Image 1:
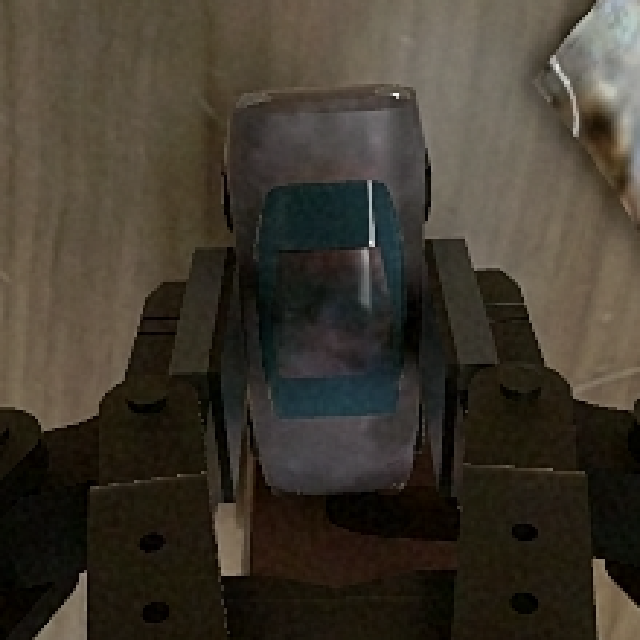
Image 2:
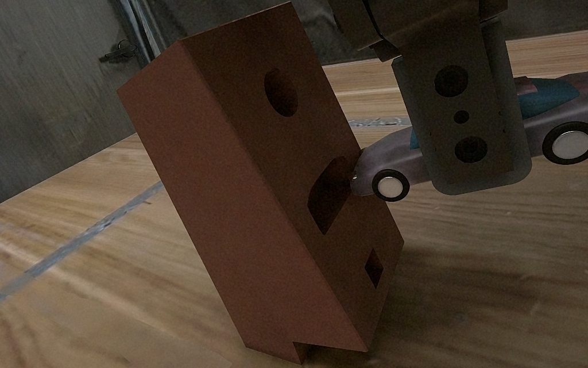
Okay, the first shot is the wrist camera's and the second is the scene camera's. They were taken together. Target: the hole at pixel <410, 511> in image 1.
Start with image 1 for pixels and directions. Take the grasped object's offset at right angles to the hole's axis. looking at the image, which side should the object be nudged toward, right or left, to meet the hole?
right

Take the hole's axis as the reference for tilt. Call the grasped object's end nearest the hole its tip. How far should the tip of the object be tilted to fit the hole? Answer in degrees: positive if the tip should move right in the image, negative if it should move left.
-9.1°
